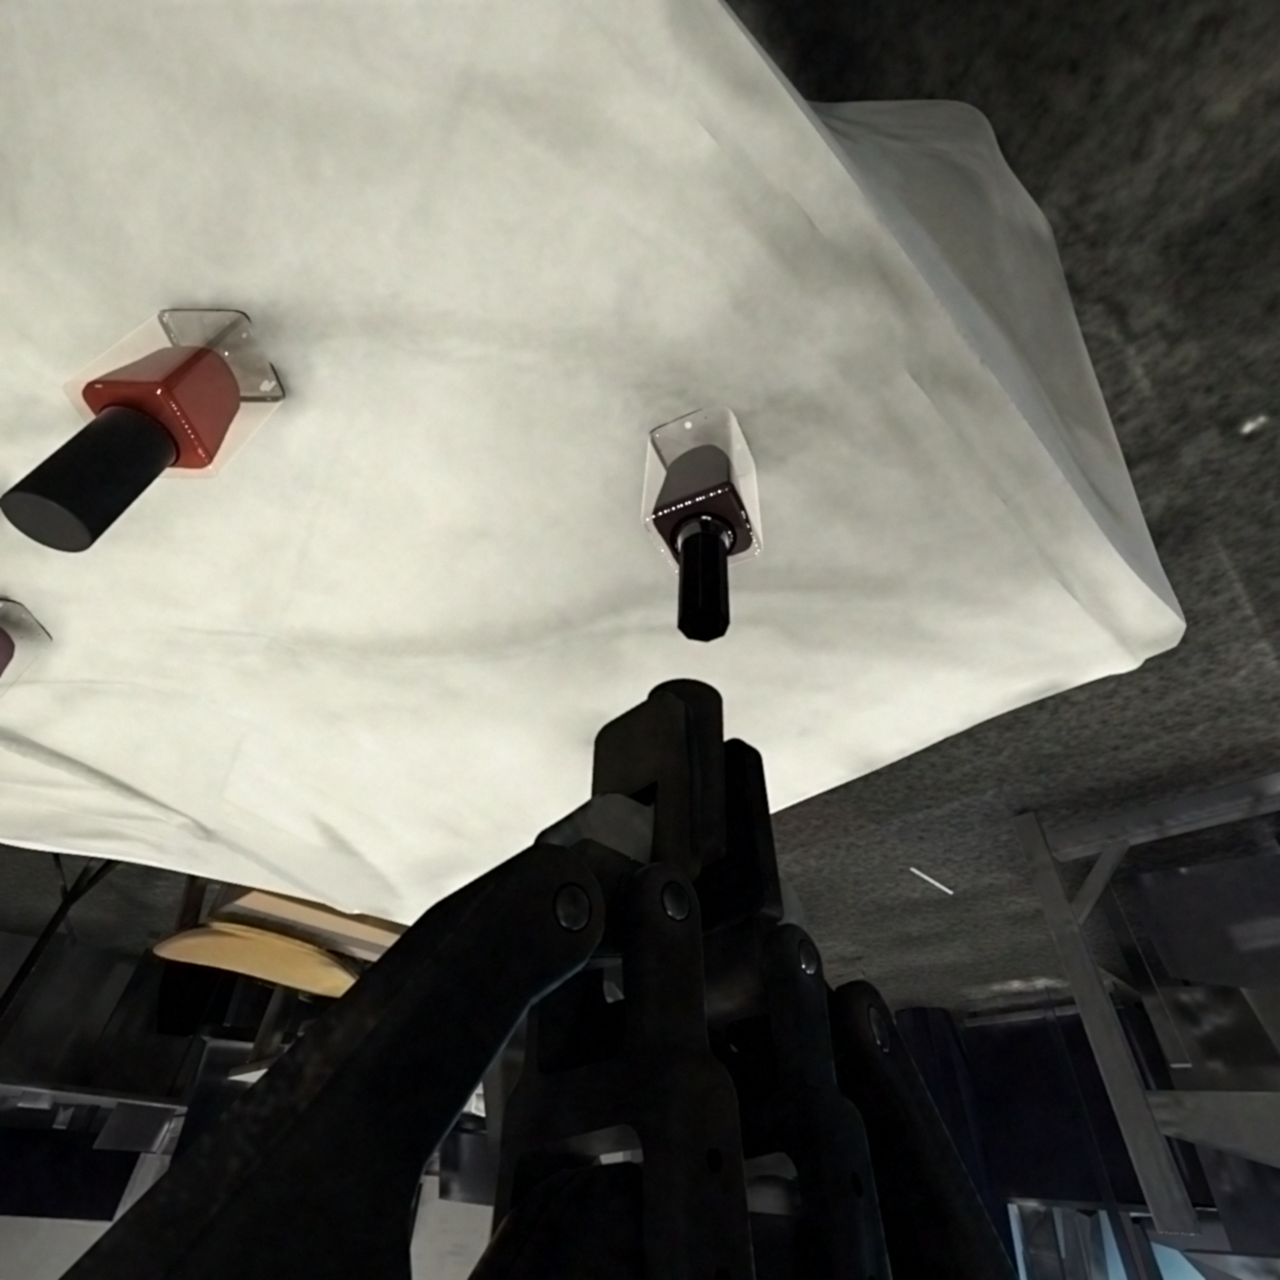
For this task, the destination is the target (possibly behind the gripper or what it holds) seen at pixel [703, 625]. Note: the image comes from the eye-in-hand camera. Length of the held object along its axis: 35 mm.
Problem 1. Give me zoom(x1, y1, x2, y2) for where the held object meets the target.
zoom(560, 600, 750, 790)
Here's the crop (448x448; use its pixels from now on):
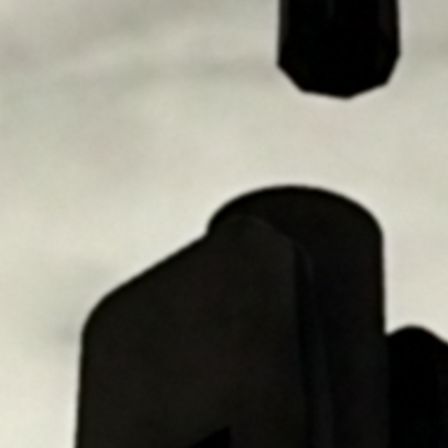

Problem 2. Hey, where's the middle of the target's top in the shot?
(338, 59)

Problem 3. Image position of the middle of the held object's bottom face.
(294, 237)

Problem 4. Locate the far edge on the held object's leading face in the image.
(294, 288)

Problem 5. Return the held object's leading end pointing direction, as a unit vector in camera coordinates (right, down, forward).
[0.07, -0.75, 0.66]

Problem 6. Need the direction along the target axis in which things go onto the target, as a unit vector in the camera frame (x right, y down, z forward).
[0.06, -0.75, 0.66]

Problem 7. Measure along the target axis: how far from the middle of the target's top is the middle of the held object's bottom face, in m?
0.0209 m

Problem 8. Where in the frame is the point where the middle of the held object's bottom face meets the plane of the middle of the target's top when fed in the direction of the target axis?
(297, 72)

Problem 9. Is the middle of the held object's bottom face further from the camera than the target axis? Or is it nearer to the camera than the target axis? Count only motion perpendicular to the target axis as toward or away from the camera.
further

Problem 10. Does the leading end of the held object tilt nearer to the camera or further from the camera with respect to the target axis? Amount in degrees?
further, 0.1°

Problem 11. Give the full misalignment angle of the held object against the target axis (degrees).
0.4°
